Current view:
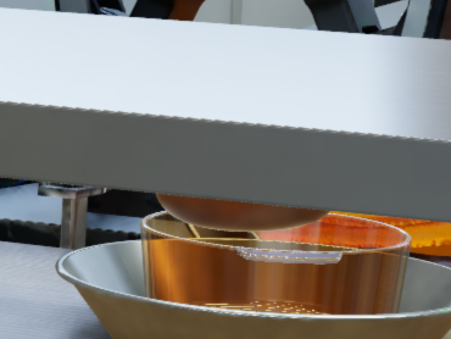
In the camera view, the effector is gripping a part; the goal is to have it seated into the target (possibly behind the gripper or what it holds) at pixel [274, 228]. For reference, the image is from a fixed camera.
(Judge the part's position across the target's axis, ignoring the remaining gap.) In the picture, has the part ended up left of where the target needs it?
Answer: Yes
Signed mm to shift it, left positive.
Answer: -9.8 mm
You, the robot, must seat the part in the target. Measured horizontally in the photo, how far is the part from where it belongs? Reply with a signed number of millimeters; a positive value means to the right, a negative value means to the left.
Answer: -9.8 mm
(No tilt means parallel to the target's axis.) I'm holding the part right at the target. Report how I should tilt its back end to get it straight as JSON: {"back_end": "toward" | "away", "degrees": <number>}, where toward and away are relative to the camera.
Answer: {"back_end": "away", "degrees": 7.4}
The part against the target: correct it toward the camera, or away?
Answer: away
